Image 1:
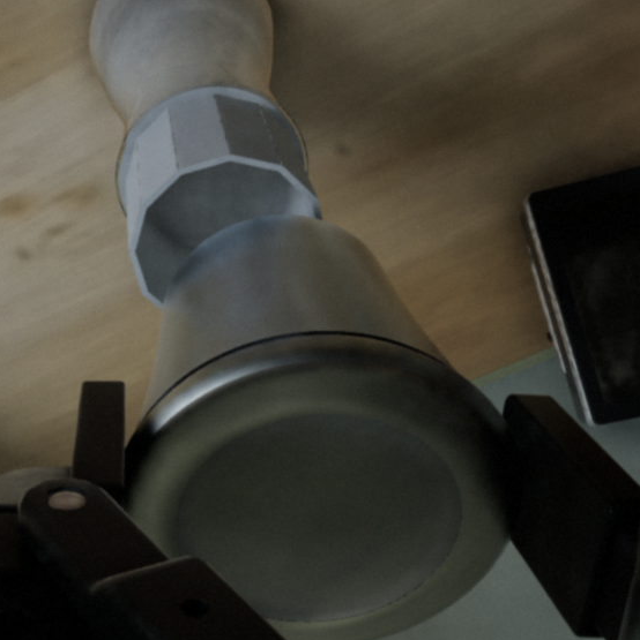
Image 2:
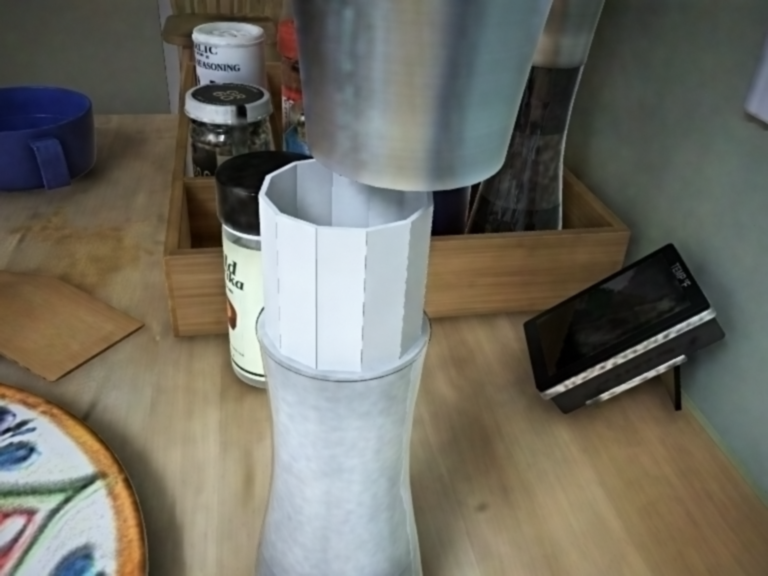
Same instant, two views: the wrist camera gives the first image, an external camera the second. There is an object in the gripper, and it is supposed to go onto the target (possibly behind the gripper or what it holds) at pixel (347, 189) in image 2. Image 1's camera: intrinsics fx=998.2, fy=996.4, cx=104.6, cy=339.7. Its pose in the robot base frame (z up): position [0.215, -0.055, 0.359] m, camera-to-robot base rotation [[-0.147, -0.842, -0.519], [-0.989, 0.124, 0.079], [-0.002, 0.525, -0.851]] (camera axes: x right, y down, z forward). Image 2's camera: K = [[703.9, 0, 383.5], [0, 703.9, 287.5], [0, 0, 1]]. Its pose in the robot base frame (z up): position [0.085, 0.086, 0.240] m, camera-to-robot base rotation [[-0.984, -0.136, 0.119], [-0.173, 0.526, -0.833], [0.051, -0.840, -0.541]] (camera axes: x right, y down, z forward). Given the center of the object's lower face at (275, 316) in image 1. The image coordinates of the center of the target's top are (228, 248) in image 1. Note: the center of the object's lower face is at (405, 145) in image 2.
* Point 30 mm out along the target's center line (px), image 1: (244, 319)
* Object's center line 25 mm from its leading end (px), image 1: (289, 385)
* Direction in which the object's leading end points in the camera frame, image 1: [0.04, -0.55, 0.84]
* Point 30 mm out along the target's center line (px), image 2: (351, 63)
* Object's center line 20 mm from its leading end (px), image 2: (413, 62)
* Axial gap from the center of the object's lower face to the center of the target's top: 9.7 mm
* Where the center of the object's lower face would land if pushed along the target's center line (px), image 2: (403, 182)
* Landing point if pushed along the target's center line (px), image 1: (269, 293)
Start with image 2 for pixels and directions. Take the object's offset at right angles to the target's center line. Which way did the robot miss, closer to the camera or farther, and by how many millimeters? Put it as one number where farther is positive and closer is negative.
+5.8 mm
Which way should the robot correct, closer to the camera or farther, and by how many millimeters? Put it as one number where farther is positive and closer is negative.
-5.8 mm
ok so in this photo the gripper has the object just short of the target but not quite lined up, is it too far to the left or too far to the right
too far to the right
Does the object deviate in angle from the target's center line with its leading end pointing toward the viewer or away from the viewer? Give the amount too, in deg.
2.5° away
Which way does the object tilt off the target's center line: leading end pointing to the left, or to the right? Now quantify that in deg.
0.9° left
